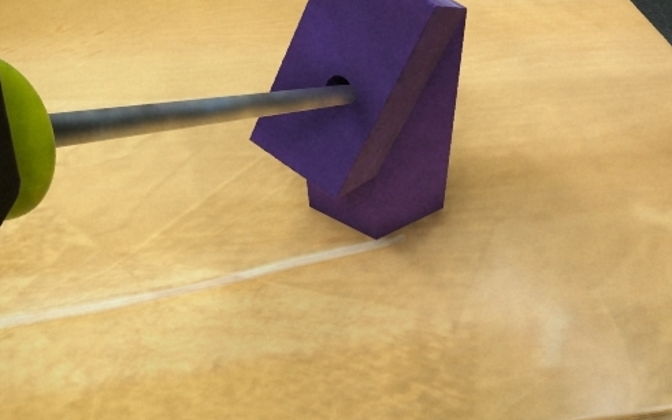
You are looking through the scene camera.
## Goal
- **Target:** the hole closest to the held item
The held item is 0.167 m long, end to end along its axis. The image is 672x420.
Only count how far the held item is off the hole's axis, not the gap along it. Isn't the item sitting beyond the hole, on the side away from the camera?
No

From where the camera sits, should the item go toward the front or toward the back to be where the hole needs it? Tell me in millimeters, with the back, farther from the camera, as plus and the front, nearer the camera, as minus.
+3.8 mm

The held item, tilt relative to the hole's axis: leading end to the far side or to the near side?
near side

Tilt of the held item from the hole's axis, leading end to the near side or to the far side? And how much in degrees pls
6° to the near side

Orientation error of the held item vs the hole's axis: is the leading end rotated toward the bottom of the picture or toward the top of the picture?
down

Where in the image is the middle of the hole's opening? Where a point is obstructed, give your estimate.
(338, 90)

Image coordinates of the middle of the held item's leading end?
(350, 93)

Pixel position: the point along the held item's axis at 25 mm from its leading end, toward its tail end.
(286, 102)

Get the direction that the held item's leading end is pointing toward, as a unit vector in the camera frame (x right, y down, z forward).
[0.45, -0.20, 0.87]

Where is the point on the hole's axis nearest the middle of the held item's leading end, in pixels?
(335, 91)

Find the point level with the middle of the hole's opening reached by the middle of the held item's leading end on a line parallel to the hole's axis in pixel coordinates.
(353, 93)

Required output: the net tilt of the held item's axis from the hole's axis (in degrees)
7

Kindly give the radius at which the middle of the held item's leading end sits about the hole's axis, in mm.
4.1
